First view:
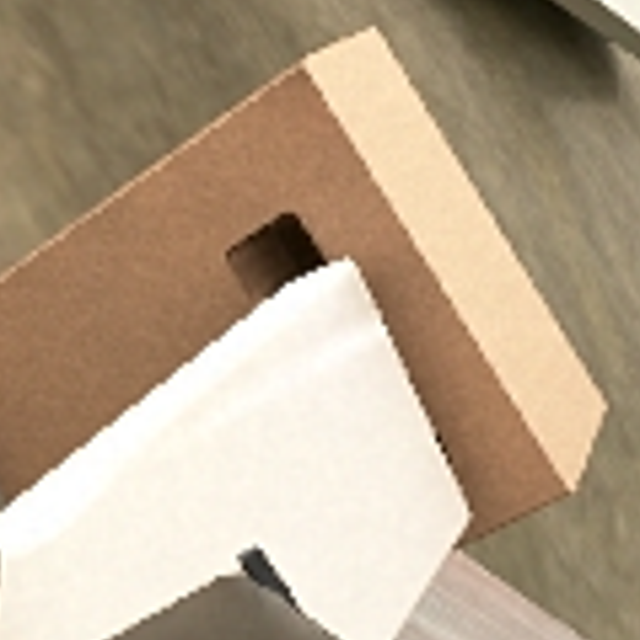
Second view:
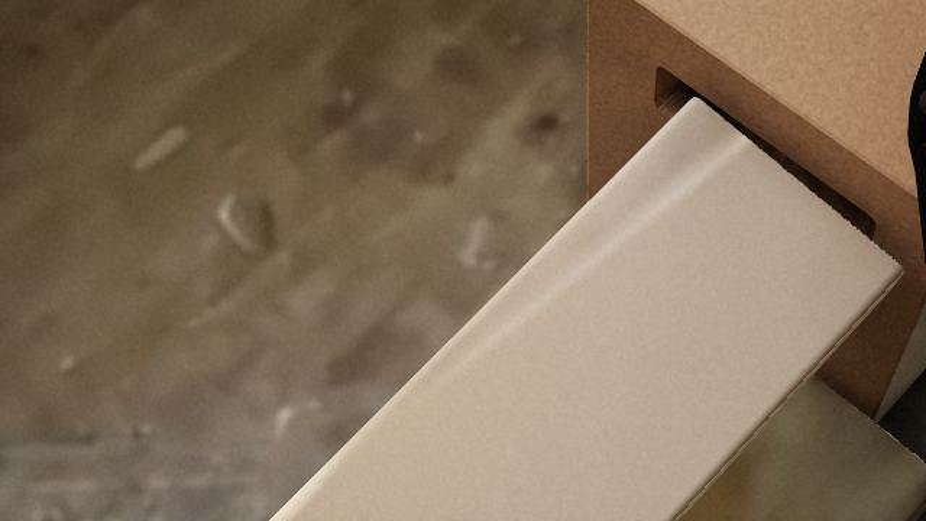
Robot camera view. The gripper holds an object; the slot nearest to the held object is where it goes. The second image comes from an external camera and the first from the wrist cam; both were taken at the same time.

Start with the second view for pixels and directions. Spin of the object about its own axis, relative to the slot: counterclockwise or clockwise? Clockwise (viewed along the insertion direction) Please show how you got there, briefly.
Across its leading end, its midline runs from x=690, y=108 to x=898, y=280
Matched to the slot, that would run from x=688, y=116 to x=902, y=273
So it's rolled about 8° clockwise
So: clockwise

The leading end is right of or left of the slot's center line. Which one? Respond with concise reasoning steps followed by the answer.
Leading end at x=791, y=192, slot at x=759, y=160
Gap along the axis ≈ 3.0 mm
Pushed straight in, it lands at x=802, y=181
Its miss has a component of 45.2 px right
Scale that way ≈ 5.63 px/mm
Offset = 45.2 / 5.63 = 8.0 mm
So: right

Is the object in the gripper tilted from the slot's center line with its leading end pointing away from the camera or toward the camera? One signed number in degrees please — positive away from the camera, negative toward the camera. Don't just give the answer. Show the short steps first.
If it were straight, the object would be seen about 63° from end-on
It's seen about 67° from end-on
Its tail end leans 67 - 63 = 4° away from the camera, so its leading end points toward the camera
So: -4

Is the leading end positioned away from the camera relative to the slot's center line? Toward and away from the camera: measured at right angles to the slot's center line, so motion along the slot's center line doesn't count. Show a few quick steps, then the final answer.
The second view: leading end at x=791, y=192, slot at x=759, y=160
The first view: leading end at x=380, y=404, slot at x=339, y=360
Let g be the gap along the axis, d the offset away from the second view's camera, and s the offset to the right in the second view
s ≈ 8.0 mm
In the second view it looks 0.1 mm out along the axis: 0.89 g + 0.46 d - 0.01 s = 0.1
In the first view it looks 0.8 mm out along the axis: 0.38 g + 0.78 d + 0.5 s = 0.8
Solving: g = 3.1 mm, d = -5.6 mm
So: no

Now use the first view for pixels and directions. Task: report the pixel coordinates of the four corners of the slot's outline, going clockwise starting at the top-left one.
x=220, y=253, x=292, y=206, x=456, y=466, x=383, y=504

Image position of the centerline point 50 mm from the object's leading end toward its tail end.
x=272, y=527

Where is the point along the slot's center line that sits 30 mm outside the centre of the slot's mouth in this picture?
x=285, y=418

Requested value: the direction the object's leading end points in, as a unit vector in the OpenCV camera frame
[0.40, -0.43, 0.81]

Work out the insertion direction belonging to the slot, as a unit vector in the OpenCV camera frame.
[0.35, -0.41, 0.85]

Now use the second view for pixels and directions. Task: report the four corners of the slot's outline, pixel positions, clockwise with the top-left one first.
x=656, y=62, x=878, y=221, x=864, y=260, x=653, y=106

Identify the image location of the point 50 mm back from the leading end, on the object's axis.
x=600, y=391

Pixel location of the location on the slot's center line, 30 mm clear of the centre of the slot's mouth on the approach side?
x=650, y=270

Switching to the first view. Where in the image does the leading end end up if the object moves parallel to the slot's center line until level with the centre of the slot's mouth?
x=385, y=398
